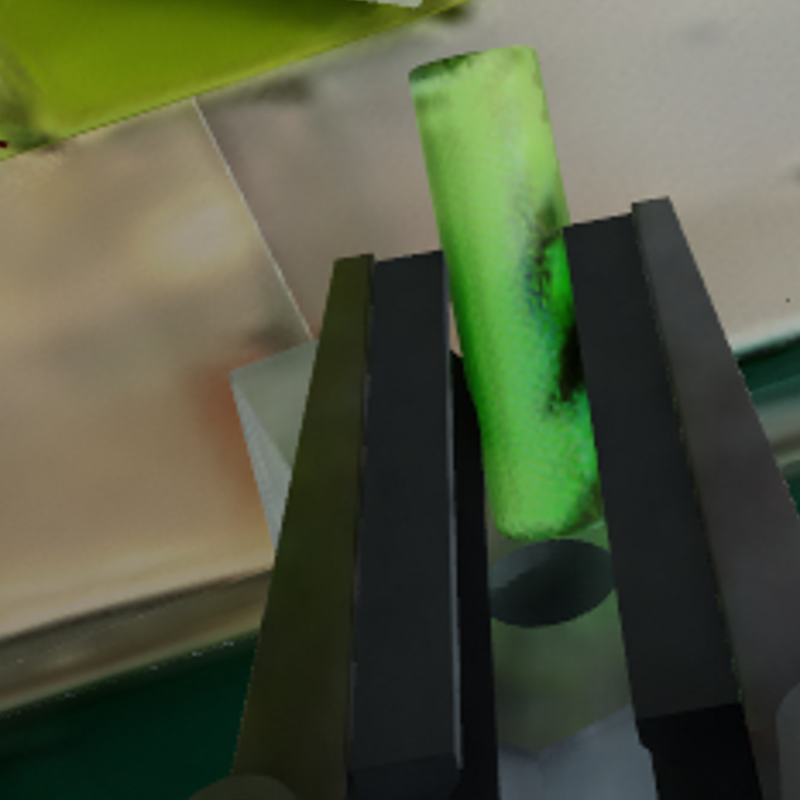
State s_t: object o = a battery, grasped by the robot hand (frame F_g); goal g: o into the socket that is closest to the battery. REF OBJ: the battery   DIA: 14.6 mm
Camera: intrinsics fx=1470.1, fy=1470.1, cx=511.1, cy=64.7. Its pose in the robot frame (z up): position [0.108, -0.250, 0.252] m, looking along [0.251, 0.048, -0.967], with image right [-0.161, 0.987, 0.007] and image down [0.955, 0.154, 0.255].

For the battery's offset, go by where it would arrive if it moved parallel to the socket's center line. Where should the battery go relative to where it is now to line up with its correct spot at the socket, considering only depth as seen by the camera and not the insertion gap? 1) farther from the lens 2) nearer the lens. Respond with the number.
2
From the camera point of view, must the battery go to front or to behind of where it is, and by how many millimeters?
To front, 4 mm
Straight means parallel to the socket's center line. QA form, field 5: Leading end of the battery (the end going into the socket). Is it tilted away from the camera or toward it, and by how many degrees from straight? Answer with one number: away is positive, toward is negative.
-18.7°
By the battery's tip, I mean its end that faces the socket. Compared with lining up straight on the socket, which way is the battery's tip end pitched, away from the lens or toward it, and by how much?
Toward the lens, 18.7°
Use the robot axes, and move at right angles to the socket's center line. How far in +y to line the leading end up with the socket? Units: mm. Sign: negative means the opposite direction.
-2
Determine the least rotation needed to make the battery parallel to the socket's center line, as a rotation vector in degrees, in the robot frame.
[-6, 18, -1]
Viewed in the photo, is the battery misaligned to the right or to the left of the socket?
Right
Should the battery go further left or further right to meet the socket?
left
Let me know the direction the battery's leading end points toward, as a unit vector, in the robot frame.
[0.88, 0.34, 0.32]
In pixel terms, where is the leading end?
(561, 522)
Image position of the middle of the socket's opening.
(547, 581)
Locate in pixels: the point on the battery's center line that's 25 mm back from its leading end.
(517, 296)
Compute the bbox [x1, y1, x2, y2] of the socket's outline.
[478, 539, 617, 626]
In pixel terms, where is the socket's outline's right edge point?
(617, 565)
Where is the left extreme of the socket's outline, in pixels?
(477, 596)
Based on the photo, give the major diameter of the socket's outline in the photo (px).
142 px
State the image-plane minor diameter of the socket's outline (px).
84 px
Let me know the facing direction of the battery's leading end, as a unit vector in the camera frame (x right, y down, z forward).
[0.19, 0.98, -0.07]
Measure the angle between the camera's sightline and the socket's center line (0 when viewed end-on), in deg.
56.2°
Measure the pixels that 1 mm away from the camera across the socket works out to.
5.5
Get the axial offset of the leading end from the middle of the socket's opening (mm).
4 mm
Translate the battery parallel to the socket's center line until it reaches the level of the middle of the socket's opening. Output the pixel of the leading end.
(568, 553)
